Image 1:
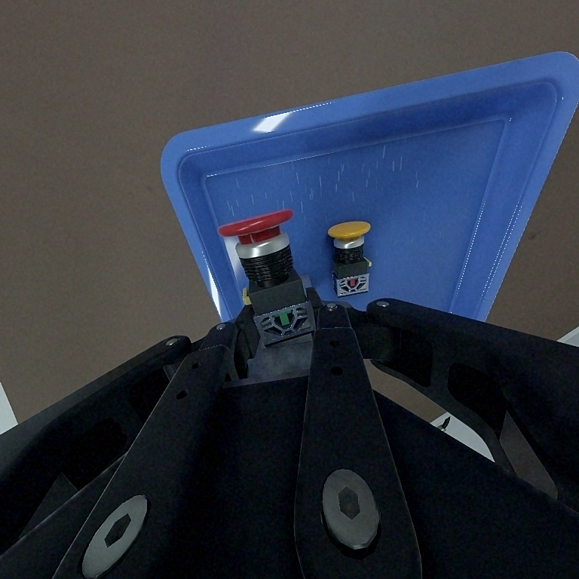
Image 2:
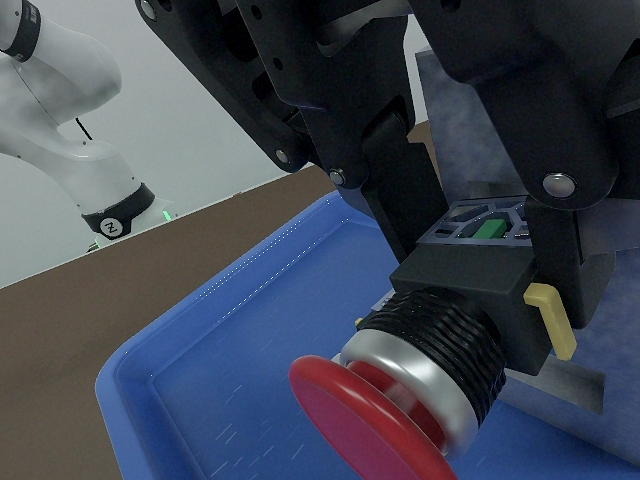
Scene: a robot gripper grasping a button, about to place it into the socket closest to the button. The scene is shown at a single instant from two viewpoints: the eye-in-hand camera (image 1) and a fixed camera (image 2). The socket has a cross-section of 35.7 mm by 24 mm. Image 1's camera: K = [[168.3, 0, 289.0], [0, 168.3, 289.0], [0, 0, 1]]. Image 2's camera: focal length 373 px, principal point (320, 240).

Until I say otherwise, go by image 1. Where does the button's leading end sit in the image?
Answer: (287, 329)
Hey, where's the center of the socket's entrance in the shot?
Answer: (285, 332)
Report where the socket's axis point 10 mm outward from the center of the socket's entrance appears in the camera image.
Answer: (282, 321)
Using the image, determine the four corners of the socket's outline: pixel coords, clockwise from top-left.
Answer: (263, 326), (308, 318), (312, 340), (258, 349)
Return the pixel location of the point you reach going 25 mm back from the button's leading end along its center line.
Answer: (279, 300)
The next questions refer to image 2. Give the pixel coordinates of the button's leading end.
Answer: (526, 227)
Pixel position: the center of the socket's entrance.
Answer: (534, 221)
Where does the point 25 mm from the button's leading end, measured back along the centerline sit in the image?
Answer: (486, 280)
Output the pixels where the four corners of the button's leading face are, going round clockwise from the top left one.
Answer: (460, 198), (592, 188), (608, 262), (480, 255)
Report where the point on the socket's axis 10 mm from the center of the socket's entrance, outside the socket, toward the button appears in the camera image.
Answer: (518, 242)
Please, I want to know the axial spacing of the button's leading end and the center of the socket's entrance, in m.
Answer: 0.001
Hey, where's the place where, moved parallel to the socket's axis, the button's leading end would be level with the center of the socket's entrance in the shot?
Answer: (527, 226)
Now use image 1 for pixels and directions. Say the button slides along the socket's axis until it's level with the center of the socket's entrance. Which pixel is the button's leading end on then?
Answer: (288, 330)
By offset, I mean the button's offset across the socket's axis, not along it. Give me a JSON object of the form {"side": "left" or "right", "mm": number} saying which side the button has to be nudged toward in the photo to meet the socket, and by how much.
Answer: {"side": "left", "mm": 2}
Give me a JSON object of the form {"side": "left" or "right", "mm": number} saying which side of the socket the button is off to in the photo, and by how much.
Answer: {"side": "right", "mm": 2}
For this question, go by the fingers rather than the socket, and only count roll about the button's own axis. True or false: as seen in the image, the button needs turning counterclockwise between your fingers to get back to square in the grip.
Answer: False
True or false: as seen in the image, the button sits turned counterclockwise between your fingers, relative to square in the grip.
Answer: True
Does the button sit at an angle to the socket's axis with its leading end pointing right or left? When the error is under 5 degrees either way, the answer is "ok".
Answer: ok
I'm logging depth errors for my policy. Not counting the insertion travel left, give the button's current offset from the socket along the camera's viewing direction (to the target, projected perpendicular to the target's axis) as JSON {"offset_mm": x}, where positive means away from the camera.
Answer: {"offset_mm": 2}
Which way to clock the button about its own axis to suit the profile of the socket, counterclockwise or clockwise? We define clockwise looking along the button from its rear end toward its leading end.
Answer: Clockwise
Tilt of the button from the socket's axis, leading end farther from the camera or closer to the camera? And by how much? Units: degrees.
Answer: 1 degree farther
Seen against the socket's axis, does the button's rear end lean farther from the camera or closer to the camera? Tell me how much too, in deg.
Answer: 1 degree closer
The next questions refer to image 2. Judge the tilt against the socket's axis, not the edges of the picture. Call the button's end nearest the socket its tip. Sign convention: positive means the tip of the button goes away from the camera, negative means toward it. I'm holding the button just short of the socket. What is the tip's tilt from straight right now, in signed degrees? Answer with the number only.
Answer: 2
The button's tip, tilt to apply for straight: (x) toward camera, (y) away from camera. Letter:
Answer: x
